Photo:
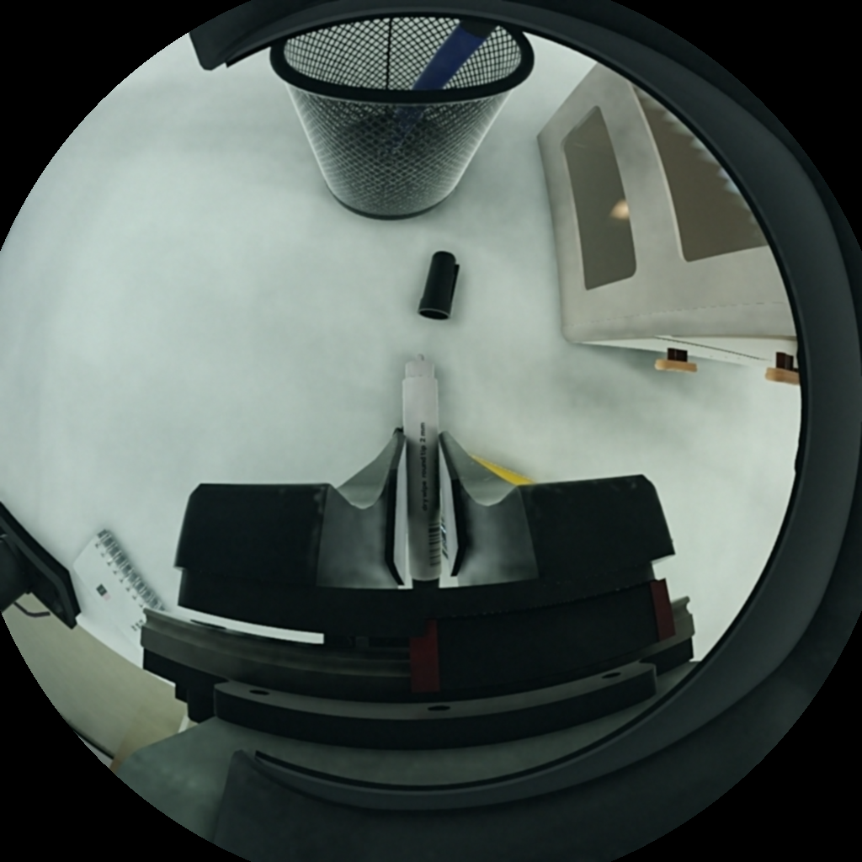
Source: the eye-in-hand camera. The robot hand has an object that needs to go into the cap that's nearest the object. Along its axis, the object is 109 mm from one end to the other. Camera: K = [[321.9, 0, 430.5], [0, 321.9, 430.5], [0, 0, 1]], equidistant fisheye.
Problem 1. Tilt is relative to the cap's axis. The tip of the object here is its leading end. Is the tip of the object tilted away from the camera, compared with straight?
Yes

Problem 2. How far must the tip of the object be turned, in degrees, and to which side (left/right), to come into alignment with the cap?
10 degrees, right

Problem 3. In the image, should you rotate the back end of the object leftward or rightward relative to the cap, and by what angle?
Leftward, 10°

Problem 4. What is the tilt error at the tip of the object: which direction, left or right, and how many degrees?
Left, 10°

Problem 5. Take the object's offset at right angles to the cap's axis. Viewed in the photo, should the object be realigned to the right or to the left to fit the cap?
Right

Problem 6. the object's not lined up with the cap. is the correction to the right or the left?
to the right
